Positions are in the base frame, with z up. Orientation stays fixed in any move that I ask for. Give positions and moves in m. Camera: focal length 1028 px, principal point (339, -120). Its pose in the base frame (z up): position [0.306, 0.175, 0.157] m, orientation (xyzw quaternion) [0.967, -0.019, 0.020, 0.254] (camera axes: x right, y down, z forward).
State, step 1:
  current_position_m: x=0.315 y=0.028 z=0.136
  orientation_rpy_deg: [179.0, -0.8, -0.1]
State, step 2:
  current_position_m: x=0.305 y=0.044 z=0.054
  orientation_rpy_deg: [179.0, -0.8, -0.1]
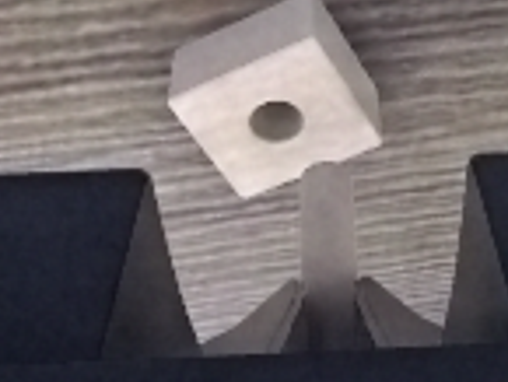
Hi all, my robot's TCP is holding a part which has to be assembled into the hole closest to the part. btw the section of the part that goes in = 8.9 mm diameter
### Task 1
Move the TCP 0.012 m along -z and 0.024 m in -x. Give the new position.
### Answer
x=0.281 y=0.044 z=0.042
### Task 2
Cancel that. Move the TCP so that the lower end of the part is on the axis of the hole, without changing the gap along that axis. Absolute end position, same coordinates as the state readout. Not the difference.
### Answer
x=0.296 y=0.042 z=0.054
